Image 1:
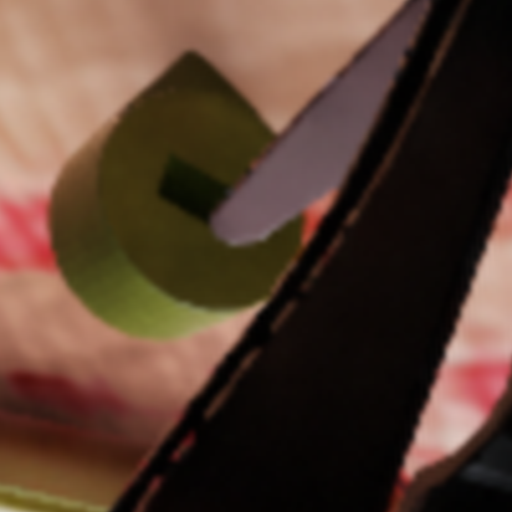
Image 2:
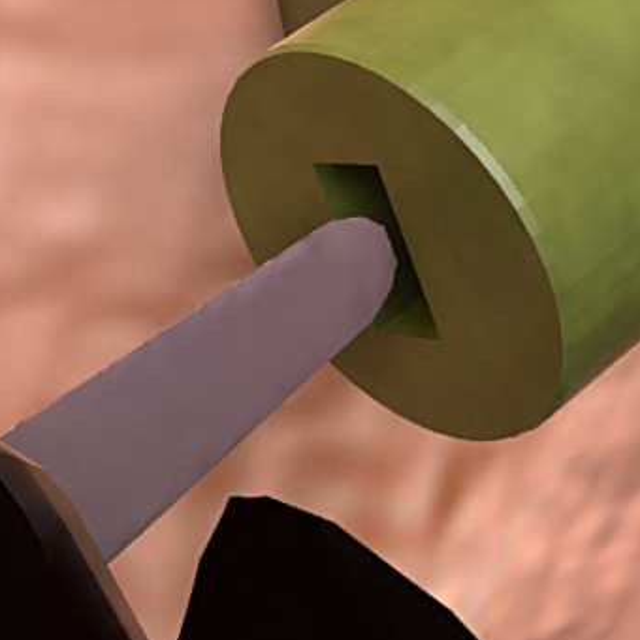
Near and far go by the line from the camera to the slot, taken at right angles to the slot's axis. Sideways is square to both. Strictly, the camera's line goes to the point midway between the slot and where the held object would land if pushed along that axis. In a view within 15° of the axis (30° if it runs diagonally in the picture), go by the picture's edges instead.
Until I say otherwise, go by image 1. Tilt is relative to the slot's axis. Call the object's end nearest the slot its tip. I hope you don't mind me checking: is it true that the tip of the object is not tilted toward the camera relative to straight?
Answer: No
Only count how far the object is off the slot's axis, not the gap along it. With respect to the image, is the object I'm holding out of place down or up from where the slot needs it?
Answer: down
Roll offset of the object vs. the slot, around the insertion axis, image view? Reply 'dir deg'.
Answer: ccw 6
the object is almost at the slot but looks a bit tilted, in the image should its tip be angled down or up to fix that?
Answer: its tip should be angled up.
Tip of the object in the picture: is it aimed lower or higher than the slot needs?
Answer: lower
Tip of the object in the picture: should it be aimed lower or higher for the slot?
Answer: higher
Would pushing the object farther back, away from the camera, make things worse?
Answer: No
